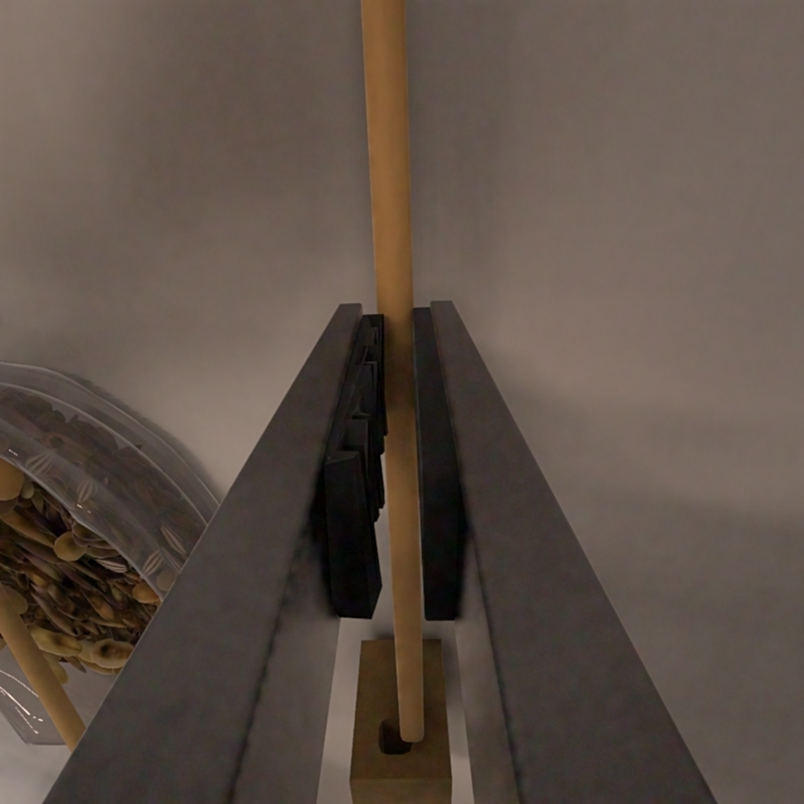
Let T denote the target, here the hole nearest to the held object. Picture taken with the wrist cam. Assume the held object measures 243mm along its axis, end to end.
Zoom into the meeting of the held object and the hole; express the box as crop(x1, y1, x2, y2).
crop(340, 660, 470, 790)
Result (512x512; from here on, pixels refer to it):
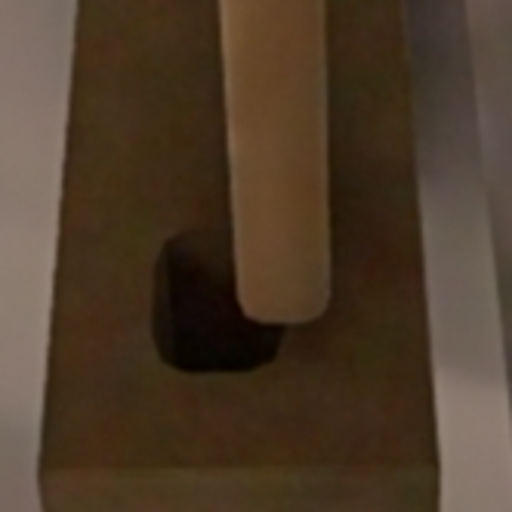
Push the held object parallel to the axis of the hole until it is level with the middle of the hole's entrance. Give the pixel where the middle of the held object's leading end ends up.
(284, 295)
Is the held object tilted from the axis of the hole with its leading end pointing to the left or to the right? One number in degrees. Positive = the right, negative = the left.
0
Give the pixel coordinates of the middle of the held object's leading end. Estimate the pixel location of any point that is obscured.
(283, 279)
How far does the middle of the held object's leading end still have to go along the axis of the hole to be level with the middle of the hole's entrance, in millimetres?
2 mm
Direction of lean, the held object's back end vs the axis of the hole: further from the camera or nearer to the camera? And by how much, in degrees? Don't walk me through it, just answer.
Nearer, 1 deg
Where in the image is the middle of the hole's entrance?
(218, 298)
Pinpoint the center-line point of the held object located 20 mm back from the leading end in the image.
(277, 122)
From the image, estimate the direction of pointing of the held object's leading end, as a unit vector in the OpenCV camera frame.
[0.03, 0.88, 0.47]
